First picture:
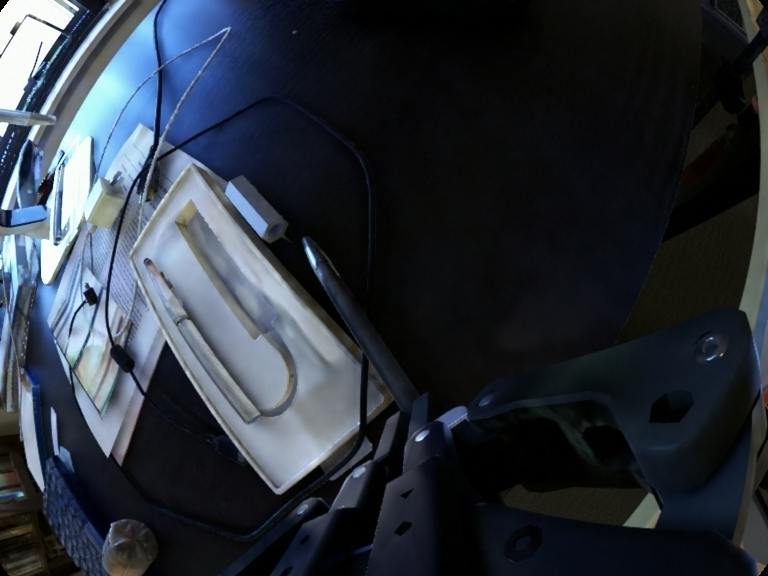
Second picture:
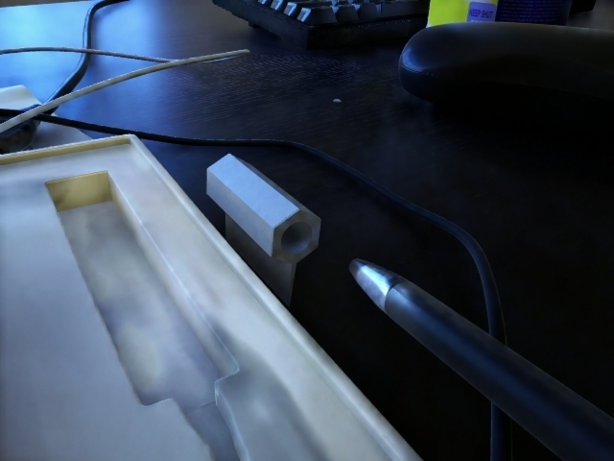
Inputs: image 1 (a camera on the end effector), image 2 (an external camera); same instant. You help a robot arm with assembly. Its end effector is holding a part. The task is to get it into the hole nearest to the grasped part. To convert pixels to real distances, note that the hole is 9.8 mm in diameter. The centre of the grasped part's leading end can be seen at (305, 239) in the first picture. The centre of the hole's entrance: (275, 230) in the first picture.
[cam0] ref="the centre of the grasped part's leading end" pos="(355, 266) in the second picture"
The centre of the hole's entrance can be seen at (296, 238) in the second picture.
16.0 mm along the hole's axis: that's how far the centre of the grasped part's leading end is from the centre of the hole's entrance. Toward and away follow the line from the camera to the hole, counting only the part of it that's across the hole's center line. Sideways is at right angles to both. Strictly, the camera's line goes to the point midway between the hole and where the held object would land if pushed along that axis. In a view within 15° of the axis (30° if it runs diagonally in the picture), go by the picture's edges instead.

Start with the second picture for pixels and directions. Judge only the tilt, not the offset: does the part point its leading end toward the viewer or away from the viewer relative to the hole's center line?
away
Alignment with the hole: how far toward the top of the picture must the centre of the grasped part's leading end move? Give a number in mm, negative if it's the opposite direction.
-4.5
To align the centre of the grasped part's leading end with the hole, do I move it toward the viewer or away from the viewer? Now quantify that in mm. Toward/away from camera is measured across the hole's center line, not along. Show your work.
The second picture: leading end at (355, 266), hole at (296, 238)
The first picture: leading end at (305, 239), hole at (275, 230)
Let g be the gap along the axis, d the offset away from the second picture's camera, and s the offset downward in the second picture
s ≈ -4.5 mm
In the second picture it looks 16.1 mm out along the axis: 0.68 g + 0.74 d + 0.02 s = 16.1
In the first picture it looks 8.5 mm across the axis (right is positive): 0.81 d - 0.59 s = 8.5
Solving: g = 16.0 mm, d = 7.2 mm
=> toward, 7.2 mm
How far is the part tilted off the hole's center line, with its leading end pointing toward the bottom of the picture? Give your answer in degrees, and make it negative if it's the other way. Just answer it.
+1
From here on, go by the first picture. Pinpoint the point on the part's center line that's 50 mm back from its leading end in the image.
(353, 316)
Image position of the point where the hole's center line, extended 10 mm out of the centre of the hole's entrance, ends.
(286, 242)
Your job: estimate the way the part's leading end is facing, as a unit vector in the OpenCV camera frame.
[-0.53, -0.74, 0.41]
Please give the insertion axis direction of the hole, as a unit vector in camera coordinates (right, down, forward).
[-0.69, -0.68, 0.25]
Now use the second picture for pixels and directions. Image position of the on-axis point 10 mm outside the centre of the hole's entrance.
(316, 255)
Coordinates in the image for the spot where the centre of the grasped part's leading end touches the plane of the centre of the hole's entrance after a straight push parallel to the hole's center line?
(322, 238)
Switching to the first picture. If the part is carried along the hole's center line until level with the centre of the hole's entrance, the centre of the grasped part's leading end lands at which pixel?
(288, 220)
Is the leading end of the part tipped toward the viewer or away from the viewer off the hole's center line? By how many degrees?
away, 9°
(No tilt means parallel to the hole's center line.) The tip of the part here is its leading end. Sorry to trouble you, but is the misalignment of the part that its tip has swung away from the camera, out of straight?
Yes
